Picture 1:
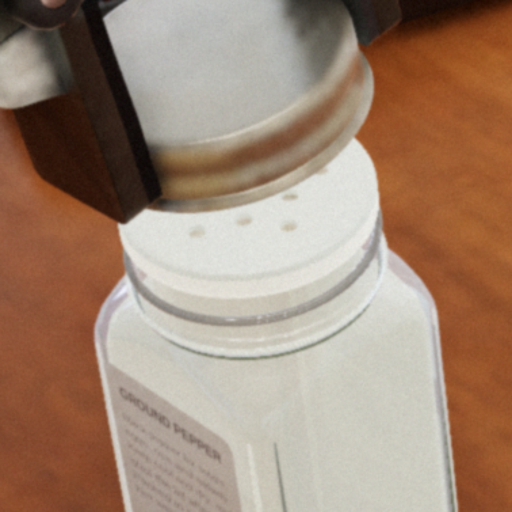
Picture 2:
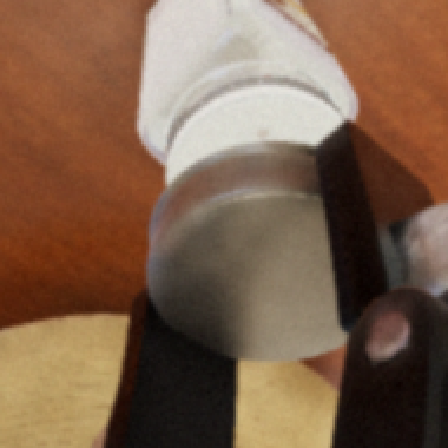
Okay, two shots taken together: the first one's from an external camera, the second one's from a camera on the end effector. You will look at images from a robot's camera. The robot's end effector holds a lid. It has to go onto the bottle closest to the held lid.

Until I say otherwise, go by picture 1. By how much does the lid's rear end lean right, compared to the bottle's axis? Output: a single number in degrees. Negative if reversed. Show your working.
Leading end at [226, 115]
10 mm back along its center line: [210, 62]
If it were straight, that would be at [218, 61]
The difference has a component of 8.2 px left
At about 6.9 px/mm, that's 8.2 / 6.9 = 1.2 mm
Its rear end leans asin(1.2 / 10) = 7° that way, so its leading end points right
So: -7

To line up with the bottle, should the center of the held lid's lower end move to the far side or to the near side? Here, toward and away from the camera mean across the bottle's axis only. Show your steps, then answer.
Picture 1: leading end at [226, 115], bottle at [245, 188]
Picture 2: leading end at [271, 242], bottle at [265, 184]
Let g be the gap along the axis, d the offset away from picture 1's camera, and s the offset to the right in picture 1
s ≈ -1.3 mm
In picture 1 it looks 11.0 mm out along the axis: 0.78 g + 0.63 d = 11.0
In picture 2 it looks 10.6 mm out along the axis: 0.61 g - 0.79 d + 0.01 s = 10.6
Solving: g = 15.4 mm, d = -1.6 mm
So: far side

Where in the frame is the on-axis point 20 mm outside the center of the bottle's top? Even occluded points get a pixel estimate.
[230, 83]

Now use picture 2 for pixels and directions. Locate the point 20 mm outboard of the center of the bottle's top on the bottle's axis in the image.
[281, 251]

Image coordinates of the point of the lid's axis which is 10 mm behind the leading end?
[273, 282]

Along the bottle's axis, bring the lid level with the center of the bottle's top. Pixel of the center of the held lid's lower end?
[260, 191]

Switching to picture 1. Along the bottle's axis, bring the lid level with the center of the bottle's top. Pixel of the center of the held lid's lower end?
[238, 195]
